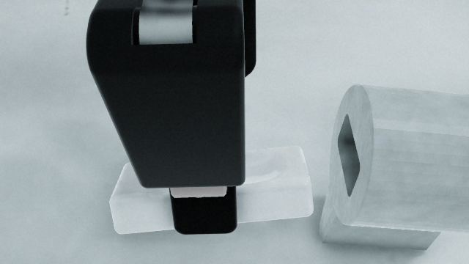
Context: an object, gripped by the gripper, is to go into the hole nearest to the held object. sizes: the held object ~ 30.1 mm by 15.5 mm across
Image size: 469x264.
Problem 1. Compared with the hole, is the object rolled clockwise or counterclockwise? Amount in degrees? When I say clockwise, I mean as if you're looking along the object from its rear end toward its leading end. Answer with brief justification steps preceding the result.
Across its leading end, its midline runs from (307, 161) to (309, 196)
Matched to the hole, that would run from (308, 165) to (308, 192)
So it's rolled about 19° counterclockwise
Answer: 19 deg counterclockwise
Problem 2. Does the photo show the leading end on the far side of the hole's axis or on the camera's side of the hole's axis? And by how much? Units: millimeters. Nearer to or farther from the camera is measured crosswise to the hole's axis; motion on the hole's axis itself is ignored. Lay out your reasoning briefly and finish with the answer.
Leading end at (308, 178), hole at (347, 153)
Gap along the axis ≈ 14.4 mm
Pushed straight in, it lands at (347, 181)
Its miss has a component of 1.0 px towards the camera
Scale that way ≈ 0.79 px/mm
Offset = 1.0 / 0.79 = 1.3 mm
Answer: 1.3 mm to the camera's side
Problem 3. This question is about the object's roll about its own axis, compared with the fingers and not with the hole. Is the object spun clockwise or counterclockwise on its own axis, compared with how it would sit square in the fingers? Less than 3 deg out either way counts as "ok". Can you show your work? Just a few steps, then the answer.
Across its leading end, its midline runs from (307, 161) to (309, 196)
Square in the fingers, that would run from (307, 163) to (308, 193)
So it's rolled about 12° counterclockwise
Answer: counterclockwise
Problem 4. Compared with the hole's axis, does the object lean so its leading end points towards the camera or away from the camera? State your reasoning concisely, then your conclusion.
If it were straight, the object would be seen about 77° from end-on
It's seen about 85° from end-on
Its rear end leans 85 - 77 = 8° away from the camera, so its leading end points towards the camera
Answer: towards
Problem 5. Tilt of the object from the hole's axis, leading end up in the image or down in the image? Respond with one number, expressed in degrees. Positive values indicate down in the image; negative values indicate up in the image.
-10
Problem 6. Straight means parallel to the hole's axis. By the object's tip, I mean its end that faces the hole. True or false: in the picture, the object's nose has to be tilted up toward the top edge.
False
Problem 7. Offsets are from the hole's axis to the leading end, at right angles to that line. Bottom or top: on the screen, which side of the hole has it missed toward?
bottom
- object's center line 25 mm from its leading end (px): (240, 185)
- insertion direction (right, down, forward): [0.99, 0.08, 0.07]
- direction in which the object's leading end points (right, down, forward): [0.99, -0.10, -0.05]
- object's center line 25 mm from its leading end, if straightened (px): (240, 173)
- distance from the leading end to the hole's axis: 10.5 mm
